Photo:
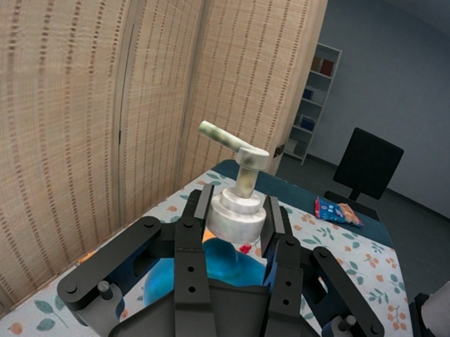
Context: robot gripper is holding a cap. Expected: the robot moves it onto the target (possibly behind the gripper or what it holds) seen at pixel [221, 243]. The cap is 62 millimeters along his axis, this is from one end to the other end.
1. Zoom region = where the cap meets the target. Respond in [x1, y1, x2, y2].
[150, 140, 280, 270]
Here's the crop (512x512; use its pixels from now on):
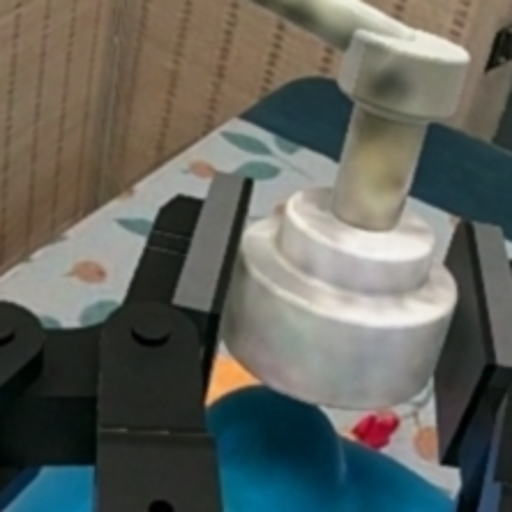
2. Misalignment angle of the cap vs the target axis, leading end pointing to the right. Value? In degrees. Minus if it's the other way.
+3
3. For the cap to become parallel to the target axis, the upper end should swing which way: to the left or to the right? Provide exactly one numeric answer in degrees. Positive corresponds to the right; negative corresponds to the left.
+3
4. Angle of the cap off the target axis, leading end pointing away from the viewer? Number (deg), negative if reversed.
-9
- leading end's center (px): x=326, y=347
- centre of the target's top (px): x=281, y=410
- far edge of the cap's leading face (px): x=342, y=299
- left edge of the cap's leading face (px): x=222, y=315
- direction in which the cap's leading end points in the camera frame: [-0.22, 0.93, 0.29]
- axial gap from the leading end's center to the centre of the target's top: 17.0 mm
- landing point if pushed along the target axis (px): x=301, y=415
